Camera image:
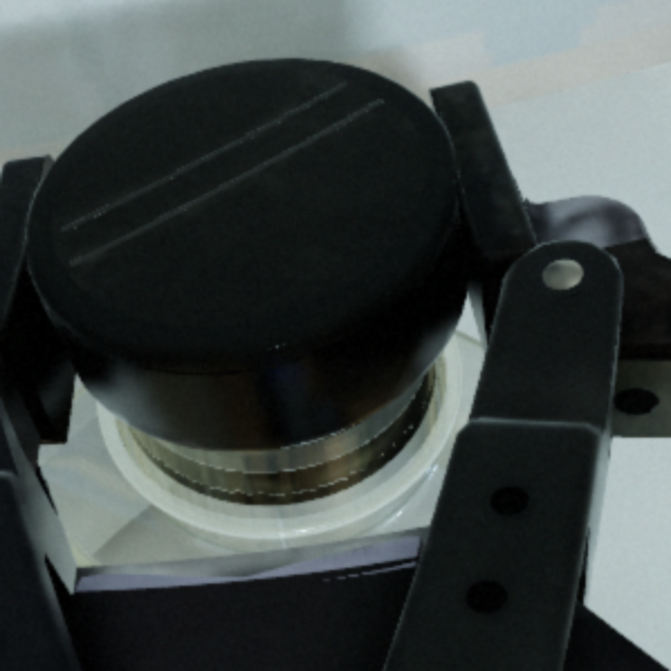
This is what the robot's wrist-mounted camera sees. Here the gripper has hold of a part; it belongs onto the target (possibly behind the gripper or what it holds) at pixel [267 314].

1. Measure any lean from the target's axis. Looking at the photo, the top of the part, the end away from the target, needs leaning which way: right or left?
right

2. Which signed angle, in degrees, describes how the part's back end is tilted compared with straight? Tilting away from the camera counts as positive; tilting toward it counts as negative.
+3.2°

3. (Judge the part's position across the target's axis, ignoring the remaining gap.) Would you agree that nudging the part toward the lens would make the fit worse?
Yes

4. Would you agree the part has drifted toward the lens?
Yes
